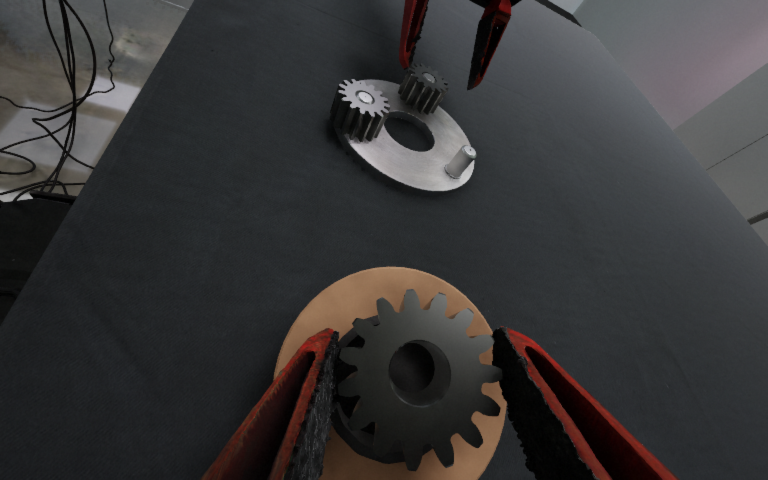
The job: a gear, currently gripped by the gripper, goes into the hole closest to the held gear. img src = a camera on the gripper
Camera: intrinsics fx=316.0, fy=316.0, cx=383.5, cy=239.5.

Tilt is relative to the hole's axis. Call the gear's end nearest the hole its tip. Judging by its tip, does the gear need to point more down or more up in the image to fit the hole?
up

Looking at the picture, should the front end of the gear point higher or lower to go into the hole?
higher

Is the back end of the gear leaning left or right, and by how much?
Left, 7°

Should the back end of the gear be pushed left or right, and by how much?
Right, 7°

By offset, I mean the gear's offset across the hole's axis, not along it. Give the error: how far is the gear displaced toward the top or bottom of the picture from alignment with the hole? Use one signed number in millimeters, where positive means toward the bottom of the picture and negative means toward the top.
-7 mm

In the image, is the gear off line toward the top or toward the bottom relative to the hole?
Toward the top

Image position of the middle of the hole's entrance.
x=394, y=383

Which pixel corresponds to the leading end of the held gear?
x=411, y=366

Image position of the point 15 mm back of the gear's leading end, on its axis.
x=415, y=370

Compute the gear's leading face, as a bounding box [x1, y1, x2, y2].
[347, 302, 476, 441]

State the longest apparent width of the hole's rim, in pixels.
131

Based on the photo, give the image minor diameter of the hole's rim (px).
118

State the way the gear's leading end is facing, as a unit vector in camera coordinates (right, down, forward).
[0.00, 0.32, 0.95]

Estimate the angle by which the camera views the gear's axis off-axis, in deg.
6

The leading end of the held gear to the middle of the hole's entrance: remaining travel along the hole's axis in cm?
Hard to tell when looking along the axis: about 0.1 to 1.4 cm. A look from the side would settle it.

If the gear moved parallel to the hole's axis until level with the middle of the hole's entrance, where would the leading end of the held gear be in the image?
x=404, y=362
